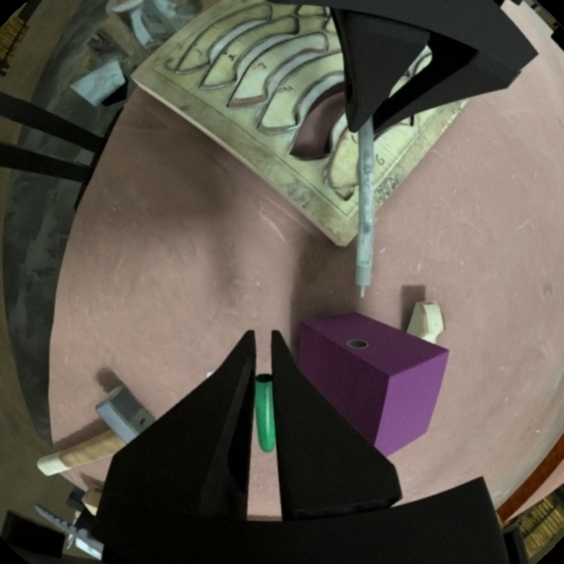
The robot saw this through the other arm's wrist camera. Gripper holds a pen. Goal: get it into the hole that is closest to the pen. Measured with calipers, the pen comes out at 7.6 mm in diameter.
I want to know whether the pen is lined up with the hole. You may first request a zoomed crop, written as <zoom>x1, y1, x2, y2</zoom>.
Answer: <zoom>250, 210, 420, 380</zoom>
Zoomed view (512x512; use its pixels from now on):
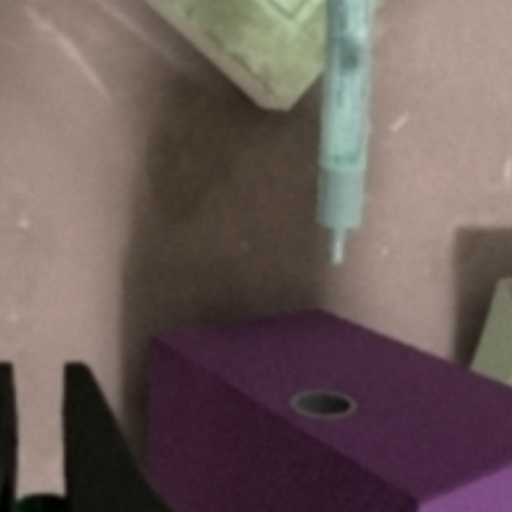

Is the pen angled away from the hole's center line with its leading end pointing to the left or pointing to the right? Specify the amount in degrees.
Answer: 2° left

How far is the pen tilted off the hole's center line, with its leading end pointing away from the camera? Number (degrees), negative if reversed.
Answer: 6

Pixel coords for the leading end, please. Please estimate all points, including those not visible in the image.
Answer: (335, 263)

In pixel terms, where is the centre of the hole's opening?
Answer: (323, 403)

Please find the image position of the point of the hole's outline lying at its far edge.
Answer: (324, 393)

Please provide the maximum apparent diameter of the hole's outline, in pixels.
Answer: 55

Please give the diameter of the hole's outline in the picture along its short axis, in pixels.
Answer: 22

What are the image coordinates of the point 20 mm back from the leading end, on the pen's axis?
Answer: (343, 145)

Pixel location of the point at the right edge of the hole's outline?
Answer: (351, 405)

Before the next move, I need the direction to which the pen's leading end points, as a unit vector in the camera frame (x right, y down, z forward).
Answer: [0.01, 0.96, 0.28]

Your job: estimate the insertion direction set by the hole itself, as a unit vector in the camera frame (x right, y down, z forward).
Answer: [0.01, 0.98, 0.17]

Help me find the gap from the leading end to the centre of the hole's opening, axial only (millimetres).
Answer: 25.3

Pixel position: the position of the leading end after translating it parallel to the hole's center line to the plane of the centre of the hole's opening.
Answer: (324, 403)

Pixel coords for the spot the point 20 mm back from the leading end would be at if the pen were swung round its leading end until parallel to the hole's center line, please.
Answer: (340, 143)

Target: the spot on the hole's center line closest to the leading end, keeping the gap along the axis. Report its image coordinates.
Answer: (334, 263)
